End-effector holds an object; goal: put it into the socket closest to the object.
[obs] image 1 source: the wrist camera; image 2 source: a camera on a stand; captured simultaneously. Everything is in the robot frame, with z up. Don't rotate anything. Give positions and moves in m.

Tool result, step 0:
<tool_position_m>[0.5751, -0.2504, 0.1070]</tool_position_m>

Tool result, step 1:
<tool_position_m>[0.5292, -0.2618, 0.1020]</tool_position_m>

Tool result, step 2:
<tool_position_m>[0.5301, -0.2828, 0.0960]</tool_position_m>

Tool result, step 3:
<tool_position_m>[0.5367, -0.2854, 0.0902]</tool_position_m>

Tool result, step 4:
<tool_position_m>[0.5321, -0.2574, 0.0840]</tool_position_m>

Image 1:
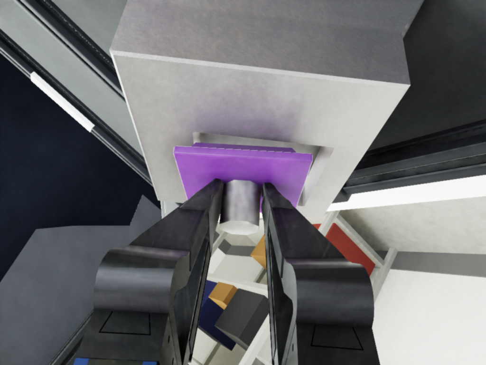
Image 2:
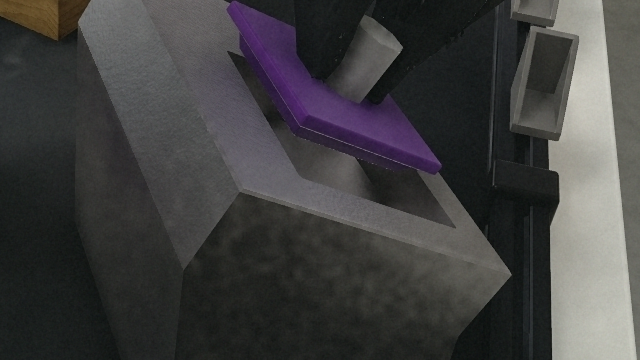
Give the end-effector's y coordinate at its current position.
-0.2574 m
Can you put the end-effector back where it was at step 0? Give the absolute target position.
[0.5751, -0.2504, 0.1070]
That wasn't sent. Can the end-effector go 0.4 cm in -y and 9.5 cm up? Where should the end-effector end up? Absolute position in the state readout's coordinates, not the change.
[0.5321, -0.2614, 0.1790]
